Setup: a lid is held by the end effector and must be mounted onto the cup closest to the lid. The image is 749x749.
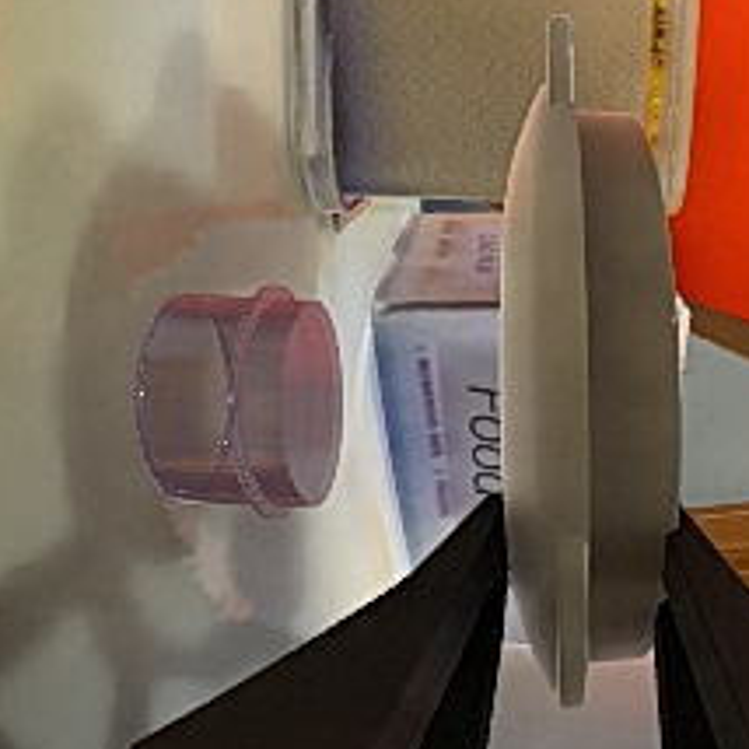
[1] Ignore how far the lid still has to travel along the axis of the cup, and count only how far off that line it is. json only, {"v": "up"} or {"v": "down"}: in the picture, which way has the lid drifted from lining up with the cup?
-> {"v": "up"}
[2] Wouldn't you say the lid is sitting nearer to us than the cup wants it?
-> No
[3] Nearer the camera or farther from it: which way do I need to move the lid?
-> Nearer the camera.
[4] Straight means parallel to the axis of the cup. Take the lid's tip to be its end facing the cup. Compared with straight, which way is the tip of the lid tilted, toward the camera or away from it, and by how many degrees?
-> Away from the camera, 3°
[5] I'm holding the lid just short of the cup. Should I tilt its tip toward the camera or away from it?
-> Toward the camera.
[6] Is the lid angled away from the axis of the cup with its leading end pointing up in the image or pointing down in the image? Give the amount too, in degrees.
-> 0°
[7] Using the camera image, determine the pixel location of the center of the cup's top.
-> [317, 403]
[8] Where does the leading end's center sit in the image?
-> [514, 387]
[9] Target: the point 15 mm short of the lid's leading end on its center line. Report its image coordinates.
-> [579, 386]
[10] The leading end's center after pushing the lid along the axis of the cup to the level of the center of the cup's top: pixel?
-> [350, 387]
